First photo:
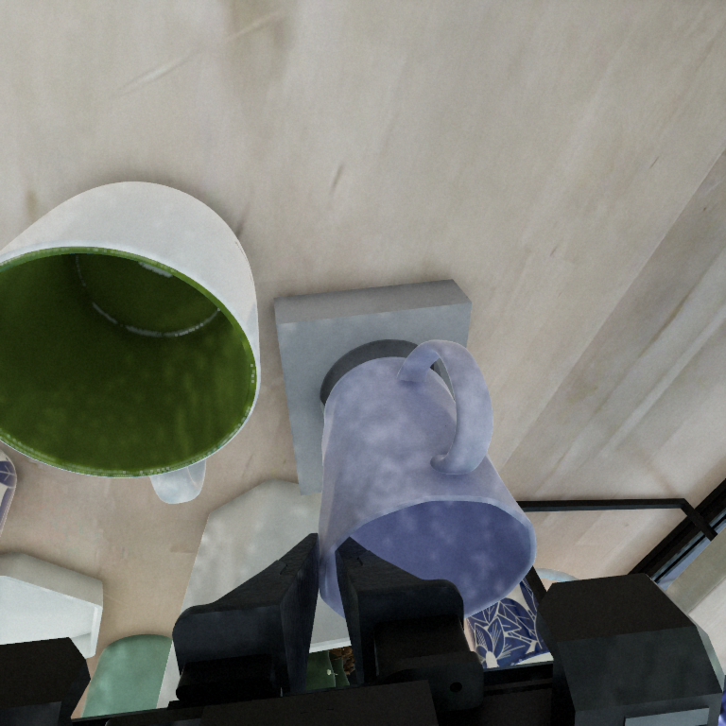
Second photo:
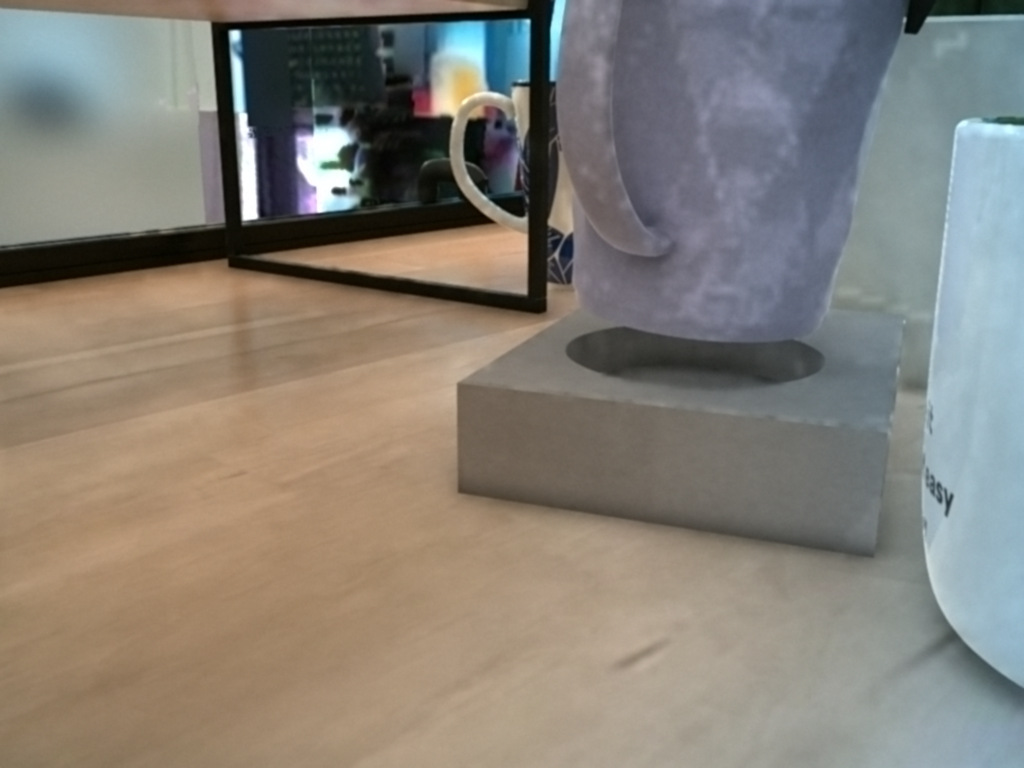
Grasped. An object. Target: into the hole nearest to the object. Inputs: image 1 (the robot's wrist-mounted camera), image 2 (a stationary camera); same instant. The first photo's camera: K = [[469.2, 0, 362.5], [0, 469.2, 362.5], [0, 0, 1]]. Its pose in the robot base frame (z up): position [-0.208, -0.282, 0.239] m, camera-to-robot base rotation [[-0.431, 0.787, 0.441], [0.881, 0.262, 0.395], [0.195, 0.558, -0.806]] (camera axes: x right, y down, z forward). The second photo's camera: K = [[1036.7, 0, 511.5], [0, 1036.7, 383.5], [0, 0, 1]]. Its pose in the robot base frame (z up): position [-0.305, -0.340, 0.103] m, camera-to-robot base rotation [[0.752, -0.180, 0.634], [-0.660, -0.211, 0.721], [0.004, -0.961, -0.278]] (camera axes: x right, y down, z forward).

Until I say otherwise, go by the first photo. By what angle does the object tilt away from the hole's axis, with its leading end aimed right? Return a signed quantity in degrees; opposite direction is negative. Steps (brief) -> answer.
Leading end at (386, 407)
50 mm back along its center line: (403, 474)
If it were straight, that would be at (411, 474)
The difference has a component of 7.0 px left
At about 2.11 px/mm, that's 7.0 / 2.11 = 3.3 mm
Its rear end leans asin(3.3 / 50) = 4° that way, so its leading end points right
Answer: 4
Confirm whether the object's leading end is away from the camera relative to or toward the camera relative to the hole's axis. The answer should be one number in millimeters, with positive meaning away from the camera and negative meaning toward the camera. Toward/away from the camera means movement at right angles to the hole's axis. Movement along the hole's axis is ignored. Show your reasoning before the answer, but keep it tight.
The first photo: leading end at (386, 407), hole at (381, 392)
The second photo: leading end at (696, 307), hole at (692, 351)
Let g be the gap along the axis, d the offset away from the first photo's camera, and s the offset to the right in the first photo
s ≈ -0.4 mm
In the first photo it looks 8.9 mm out along the axis: 0.65 g + 0.76 d = 8.9
In the second photo it looks 12.6 mm out along the axis: 0.97 g + 0.24 d - 0.02 s = 12.6
Solving: g = 12.8 mm, d = 0.8 mm
Answer: 0.8
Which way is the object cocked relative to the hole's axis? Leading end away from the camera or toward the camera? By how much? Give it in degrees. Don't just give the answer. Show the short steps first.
Leading end at (386, 407)
50 mm back along its center line: (403, 474)
If it were straight, that would be at (411, 474)
The difference has a component of 2.9 px toward the camera
At about 1.38 px/mm, that's 2.9 / 1.38 = 2.1 mm
Its rear end leans asin(2.1 / 50) = 2° that way, so its leading end points away from the camera
Answer: away, 2°
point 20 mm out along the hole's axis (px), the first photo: (390, 414)
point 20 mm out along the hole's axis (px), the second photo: (696, 282)
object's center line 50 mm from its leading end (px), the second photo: (719, 124)
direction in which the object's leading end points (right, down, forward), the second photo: [-0.07, 0.94, 0.32]
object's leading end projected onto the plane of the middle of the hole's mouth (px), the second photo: (694, 351)
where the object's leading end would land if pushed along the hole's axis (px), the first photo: (381, 393)
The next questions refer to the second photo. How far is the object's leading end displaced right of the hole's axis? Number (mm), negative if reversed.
0.3
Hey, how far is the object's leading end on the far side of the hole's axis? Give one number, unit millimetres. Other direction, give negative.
0.9
